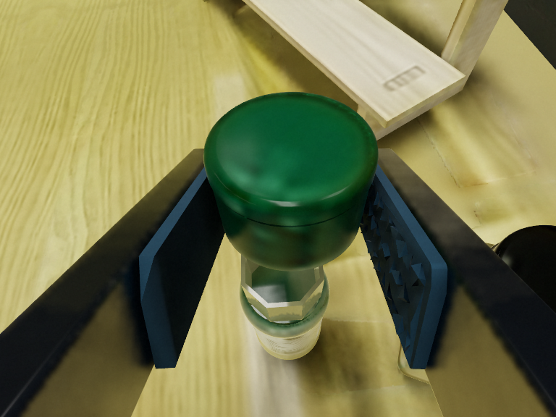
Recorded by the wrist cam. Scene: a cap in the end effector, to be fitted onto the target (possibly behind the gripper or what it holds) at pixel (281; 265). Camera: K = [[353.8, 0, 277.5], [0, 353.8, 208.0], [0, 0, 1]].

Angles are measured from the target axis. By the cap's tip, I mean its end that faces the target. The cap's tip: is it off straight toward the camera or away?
Toward, by 8°.
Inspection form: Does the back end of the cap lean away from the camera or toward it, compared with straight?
The back end leans 8° away from the camera.
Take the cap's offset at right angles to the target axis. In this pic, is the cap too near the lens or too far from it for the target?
Too far
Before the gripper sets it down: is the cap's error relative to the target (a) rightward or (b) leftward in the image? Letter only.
a
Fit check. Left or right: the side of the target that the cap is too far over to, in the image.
Right
